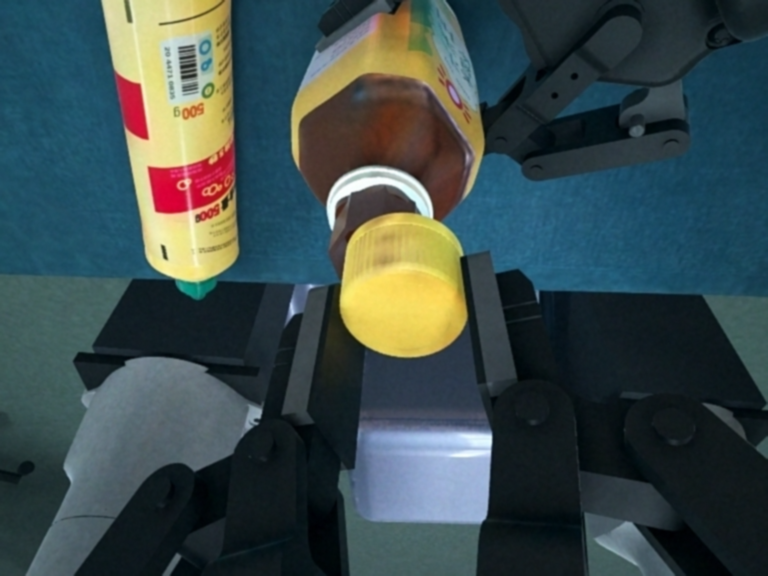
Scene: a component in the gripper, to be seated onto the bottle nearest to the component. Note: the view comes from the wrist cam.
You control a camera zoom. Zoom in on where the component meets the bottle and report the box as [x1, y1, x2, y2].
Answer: [260, 140, 530, 410]
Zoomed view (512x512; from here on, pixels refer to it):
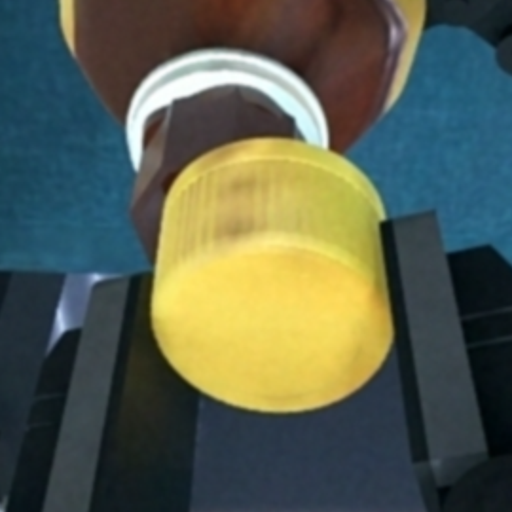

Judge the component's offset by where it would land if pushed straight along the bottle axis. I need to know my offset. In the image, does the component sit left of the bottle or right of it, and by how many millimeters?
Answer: Right of it, 7.0 mm

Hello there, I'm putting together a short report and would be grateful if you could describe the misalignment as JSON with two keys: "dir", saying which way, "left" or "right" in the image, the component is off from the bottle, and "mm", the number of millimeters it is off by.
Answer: {"dir": "right", "mm": 7.0}

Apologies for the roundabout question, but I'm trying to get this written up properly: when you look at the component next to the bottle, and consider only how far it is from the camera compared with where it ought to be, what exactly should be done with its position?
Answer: Move it farther from the camera

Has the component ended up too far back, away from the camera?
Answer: No

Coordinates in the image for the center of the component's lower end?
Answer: [271, 231]

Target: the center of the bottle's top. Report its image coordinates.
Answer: [219, 225]

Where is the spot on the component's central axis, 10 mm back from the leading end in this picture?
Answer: [270, 283]

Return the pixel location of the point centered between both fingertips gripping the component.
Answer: [281, 333]

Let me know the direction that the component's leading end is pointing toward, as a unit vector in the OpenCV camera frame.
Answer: [0.04, -0.68, 0.74]

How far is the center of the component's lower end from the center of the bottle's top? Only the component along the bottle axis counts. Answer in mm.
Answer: 3.2 mm

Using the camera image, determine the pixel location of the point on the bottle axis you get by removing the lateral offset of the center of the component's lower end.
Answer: [218, 240]

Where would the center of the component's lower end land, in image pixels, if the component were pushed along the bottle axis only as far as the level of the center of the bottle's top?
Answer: [272, 216]
